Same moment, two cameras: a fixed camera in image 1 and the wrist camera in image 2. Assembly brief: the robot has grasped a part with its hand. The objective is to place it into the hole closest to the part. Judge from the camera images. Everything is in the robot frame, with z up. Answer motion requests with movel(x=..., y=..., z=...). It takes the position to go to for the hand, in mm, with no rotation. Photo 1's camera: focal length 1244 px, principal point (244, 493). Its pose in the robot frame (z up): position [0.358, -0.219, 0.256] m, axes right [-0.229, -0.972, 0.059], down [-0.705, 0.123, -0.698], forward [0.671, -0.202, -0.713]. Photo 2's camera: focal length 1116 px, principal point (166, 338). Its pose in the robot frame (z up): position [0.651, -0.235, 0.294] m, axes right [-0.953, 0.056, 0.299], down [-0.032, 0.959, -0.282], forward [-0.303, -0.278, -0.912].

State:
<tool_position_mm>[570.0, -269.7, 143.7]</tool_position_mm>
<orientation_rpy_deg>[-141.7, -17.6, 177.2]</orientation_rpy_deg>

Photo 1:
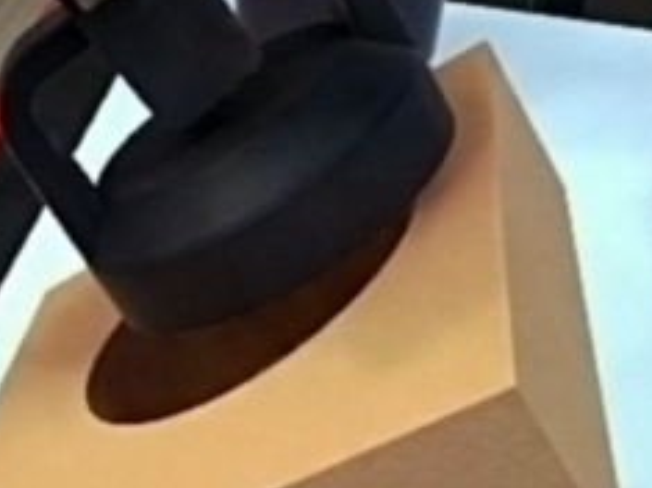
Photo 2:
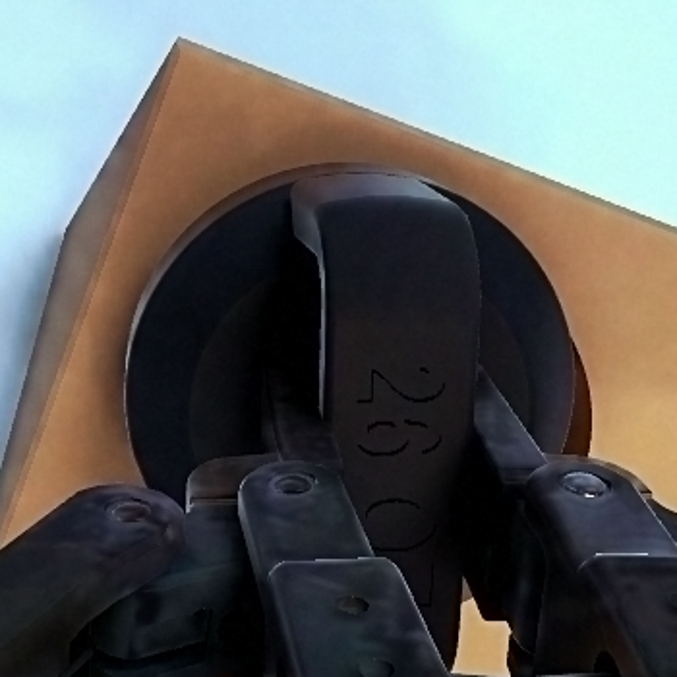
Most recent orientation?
[-141.7, -17.6, 177.2]

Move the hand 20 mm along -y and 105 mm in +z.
movel(x=570.0, y=-289.7, z=248.7)
